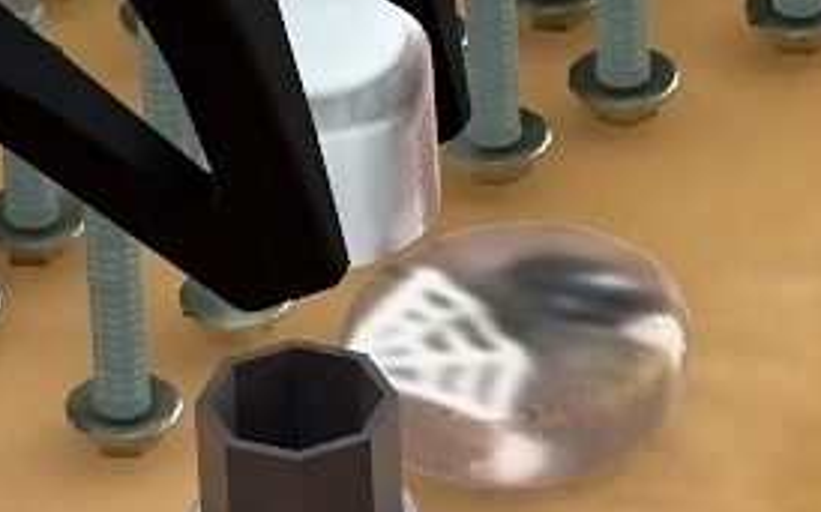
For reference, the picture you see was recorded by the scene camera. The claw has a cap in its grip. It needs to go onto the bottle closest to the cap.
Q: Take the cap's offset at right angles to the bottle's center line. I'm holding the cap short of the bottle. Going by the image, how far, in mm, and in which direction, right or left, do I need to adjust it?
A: 2.8 mm, left
